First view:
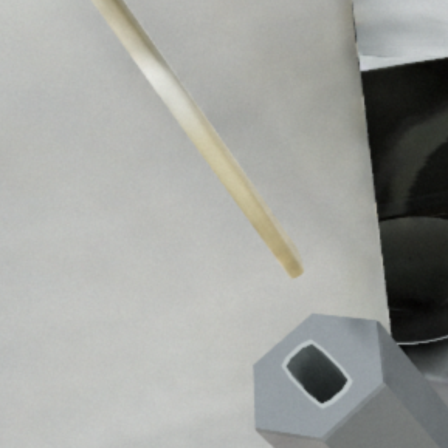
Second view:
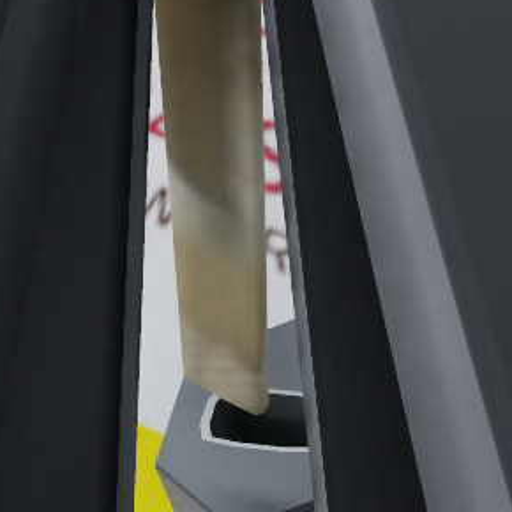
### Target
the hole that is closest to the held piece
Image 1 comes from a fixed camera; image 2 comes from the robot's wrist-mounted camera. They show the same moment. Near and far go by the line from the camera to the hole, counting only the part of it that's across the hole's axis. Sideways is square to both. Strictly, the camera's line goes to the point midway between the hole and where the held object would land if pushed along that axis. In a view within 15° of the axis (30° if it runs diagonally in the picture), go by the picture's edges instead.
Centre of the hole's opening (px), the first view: (316, 373)
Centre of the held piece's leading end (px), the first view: (293, 262)
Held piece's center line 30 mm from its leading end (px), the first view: (119, 16)
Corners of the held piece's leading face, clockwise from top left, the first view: (282, 253), (297, 245), (305, 272), (290, 281)
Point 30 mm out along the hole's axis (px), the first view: (160, 202)
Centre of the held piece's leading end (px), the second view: (225, 385)
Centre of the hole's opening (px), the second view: (267, 418)
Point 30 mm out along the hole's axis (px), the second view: (165, 142)
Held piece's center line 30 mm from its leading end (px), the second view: (213, 130)
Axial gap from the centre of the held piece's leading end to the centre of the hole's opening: 12.7 mm
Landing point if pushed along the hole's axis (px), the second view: (267, 495)
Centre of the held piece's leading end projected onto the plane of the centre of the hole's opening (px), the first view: (349, 329)
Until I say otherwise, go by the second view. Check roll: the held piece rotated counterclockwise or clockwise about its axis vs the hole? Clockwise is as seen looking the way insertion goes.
Clockwise
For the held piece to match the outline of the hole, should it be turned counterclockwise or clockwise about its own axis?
Counterclockwise
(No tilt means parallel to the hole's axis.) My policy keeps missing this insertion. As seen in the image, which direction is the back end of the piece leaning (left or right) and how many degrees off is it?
Right, 9 degrees
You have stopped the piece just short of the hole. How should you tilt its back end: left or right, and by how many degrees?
Left, 9°
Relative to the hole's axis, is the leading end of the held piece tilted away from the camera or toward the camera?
Away
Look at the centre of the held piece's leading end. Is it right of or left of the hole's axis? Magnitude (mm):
Left, 1.9 mm
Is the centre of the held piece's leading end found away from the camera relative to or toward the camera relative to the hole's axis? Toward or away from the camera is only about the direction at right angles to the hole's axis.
Toward
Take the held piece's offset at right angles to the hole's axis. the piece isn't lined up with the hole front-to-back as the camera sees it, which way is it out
forward, toward the camera
